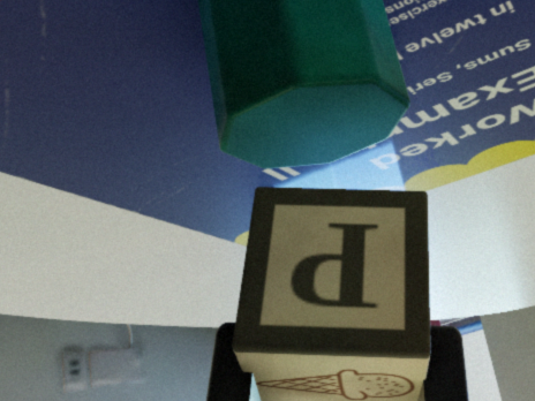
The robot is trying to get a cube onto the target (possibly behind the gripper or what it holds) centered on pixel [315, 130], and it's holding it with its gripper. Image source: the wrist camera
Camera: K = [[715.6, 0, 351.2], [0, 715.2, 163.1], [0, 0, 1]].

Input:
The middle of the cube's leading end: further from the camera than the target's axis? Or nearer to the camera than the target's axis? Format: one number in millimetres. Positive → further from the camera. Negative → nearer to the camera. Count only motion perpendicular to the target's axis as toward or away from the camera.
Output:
-9

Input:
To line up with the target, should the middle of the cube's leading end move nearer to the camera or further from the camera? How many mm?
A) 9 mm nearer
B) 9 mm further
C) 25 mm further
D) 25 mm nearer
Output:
B

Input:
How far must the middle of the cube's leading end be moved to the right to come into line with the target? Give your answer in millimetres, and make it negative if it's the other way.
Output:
-1

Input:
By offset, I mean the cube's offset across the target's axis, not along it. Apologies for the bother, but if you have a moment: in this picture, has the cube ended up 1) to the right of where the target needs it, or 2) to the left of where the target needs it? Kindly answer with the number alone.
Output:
1

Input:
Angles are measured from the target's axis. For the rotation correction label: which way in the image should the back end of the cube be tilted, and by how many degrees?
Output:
Right, 12.8°

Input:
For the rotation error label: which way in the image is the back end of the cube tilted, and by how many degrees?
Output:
Left, 12.8°

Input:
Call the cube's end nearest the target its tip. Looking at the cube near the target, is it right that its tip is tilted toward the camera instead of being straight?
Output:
No

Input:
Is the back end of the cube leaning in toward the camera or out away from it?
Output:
toward

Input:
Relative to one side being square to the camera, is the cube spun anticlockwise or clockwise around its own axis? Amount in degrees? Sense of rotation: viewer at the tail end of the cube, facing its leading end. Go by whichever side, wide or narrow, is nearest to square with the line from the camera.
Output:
anticlockwise, 3.4°

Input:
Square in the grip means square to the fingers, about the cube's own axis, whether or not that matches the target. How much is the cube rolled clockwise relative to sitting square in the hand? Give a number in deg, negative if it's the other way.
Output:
-2.3
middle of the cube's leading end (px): [343, 233]
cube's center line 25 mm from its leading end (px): [335, 365]
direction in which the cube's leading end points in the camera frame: [0.04, -0.81, 0.58]
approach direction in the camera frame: [-0.19, -0.90, 0.38]
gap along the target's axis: 26 mm
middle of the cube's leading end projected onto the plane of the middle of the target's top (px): [319, 110]
